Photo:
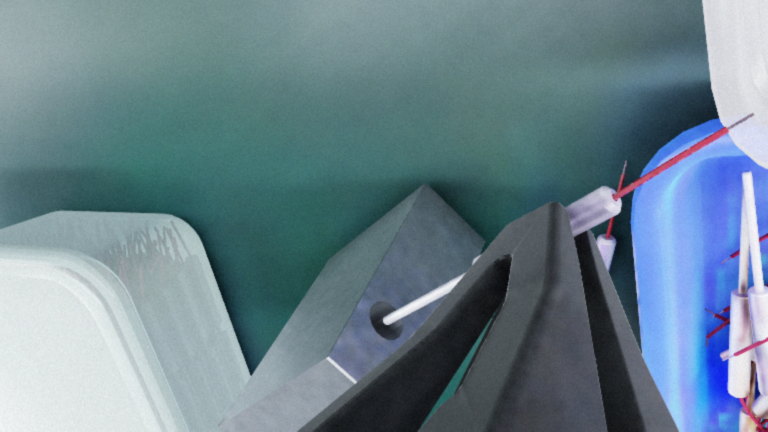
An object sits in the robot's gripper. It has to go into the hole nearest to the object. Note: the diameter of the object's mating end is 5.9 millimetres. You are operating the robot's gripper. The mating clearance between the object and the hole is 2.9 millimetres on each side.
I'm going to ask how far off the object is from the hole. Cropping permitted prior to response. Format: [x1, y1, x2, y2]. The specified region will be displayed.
[280, 220, 460, 400]
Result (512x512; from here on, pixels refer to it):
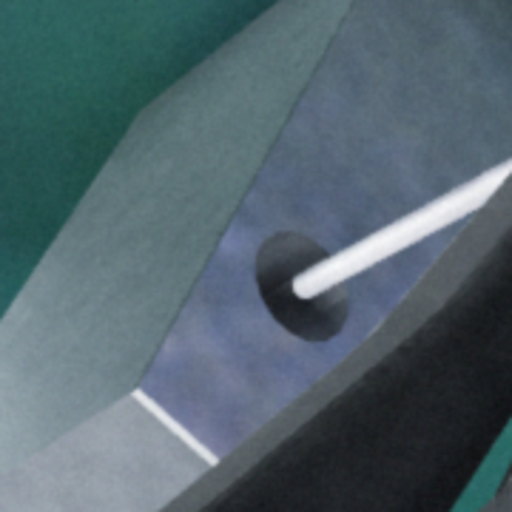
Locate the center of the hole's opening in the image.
[302, 285]
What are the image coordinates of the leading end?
[300, 288]
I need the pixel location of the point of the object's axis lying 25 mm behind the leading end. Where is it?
[477, 191]
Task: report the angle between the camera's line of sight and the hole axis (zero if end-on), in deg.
47°
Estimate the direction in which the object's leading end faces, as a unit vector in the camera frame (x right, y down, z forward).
[-0.59, 0.43, 0.69]
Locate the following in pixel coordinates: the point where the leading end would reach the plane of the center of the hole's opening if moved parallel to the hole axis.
[244, 323]
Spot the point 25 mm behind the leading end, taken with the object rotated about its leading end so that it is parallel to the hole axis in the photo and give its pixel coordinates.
[485, 171]
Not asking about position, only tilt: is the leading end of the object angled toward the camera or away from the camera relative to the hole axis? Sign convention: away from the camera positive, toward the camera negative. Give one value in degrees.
5
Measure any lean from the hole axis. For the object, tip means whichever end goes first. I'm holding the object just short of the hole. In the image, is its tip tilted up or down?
Up
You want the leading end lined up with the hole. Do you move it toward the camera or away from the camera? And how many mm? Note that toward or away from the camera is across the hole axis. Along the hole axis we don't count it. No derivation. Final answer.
away, 10 mm
